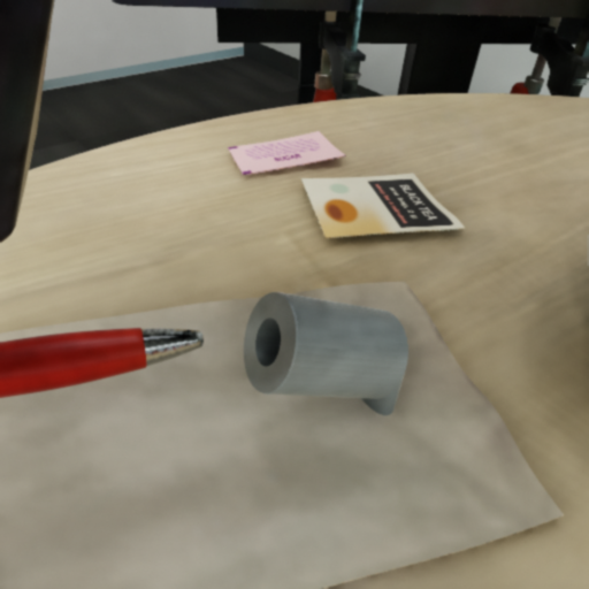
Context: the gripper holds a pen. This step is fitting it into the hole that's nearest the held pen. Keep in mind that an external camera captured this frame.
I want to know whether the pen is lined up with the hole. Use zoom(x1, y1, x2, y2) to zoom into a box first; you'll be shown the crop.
zoom(60, 180, 410, 530)
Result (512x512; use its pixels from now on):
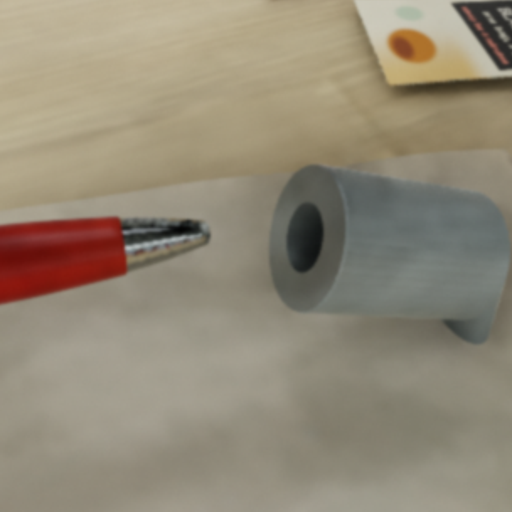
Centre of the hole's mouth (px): (304, 237)
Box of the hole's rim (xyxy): [286, 202, 323, 272]
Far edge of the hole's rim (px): (286, 235)
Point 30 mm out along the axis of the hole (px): (148, 220)
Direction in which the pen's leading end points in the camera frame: [0.93, -0.12, 0.34]
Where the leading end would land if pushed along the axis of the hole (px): (289, 240)
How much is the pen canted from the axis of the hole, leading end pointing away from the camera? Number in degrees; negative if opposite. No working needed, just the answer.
-14
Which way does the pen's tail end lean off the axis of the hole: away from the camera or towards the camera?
Away
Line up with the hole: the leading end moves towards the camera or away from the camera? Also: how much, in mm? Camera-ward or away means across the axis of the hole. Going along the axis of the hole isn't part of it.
5 mm towards
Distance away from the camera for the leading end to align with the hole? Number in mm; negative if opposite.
-5
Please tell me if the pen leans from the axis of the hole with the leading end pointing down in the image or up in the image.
Up
